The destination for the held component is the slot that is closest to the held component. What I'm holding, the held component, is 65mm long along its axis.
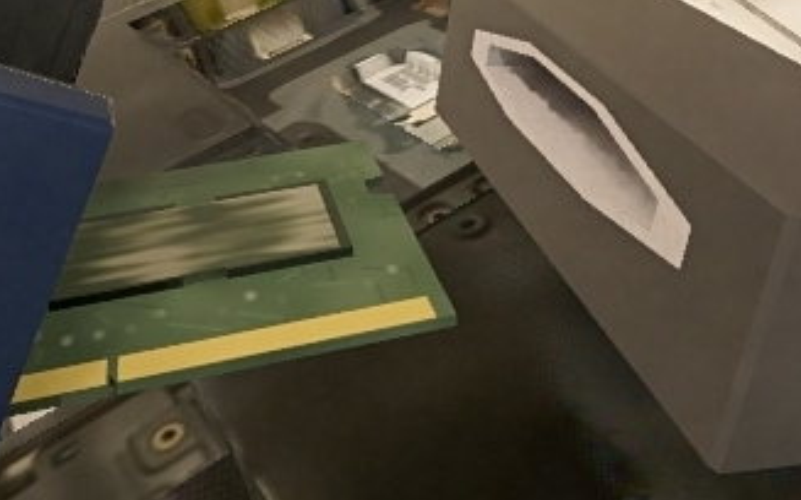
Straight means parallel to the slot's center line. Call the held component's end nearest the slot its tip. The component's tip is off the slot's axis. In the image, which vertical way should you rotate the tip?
Down
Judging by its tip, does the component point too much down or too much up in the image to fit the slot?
up
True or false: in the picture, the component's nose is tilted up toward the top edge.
True
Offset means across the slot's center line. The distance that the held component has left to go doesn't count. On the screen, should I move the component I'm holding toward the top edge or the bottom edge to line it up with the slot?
top
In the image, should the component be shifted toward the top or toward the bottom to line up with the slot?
Toward the top
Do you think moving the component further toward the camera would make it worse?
No
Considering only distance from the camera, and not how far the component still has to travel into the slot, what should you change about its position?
Move it closer to the camera
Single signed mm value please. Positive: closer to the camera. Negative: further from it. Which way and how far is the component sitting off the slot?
-4
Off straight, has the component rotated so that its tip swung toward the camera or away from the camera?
Toward the camera
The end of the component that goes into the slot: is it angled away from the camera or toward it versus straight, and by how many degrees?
Toward the camera, 5.5°
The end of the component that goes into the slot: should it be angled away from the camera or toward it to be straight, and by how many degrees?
Away from the camera, 5.5°
